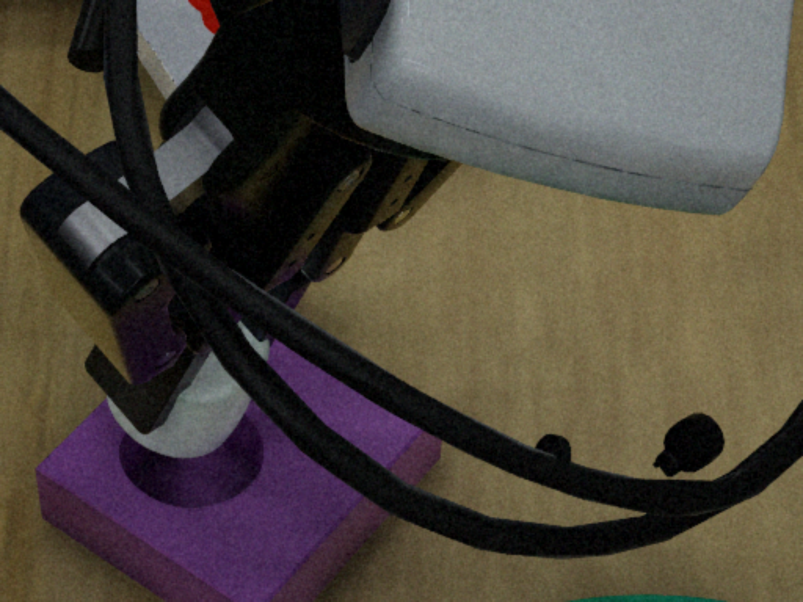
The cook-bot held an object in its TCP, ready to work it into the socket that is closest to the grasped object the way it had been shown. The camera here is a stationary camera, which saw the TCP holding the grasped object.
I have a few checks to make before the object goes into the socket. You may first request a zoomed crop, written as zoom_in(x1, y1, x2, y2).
zoom_in(20, 280, 320, 580)
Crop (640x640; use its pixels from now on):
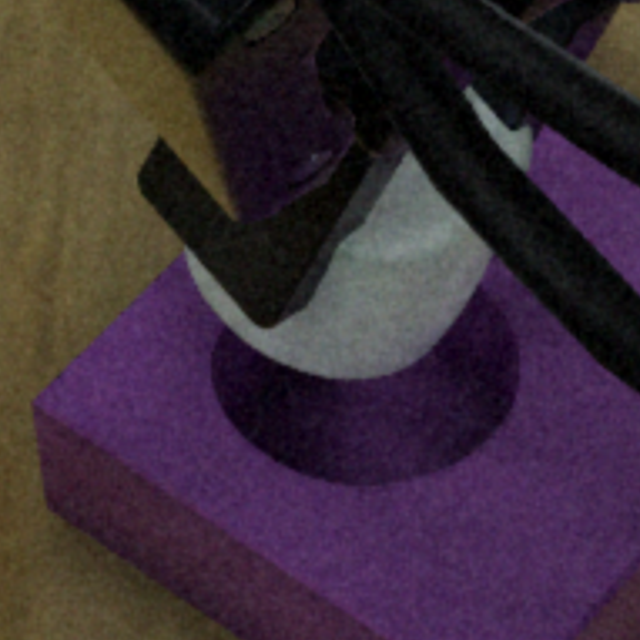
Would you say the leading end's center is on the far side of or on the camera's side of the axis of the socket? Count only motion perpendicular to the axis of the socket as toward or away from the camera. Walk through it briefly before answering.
Leading end at (312, 277), socket at (365, 368)
Gap along the axis ≈ 6.4 mm
Pushed straight in, it lands at (315, 312)
Its miss has a component of 59.0 px away from the camera
Scale that way ≈ 7.8 px/mm
Offset = 59.0 / 7.8 = 7.6 mm
=> far side
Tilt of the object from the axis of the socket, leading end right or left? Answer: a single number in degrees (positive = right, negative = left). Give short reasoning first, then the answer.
Leading end at (312, 277)
10 mm back along its center line: (342, 228)
If it were straight, that would be at (309, 221)
The difference has a component of 32.9 px right
At about 9.69 px/mm, that's 32.9 / 9.69 = 3.4 mm
Its back end leans asin(3.4 / 10) = 20° that way, so its leading end points left
=> -20
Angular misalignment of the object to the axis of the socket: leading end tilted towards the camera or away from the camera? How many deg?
away, 5 deg
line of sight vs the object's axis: 36 deg
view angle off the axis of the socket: 34 deg
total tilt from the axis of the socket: 20 deg
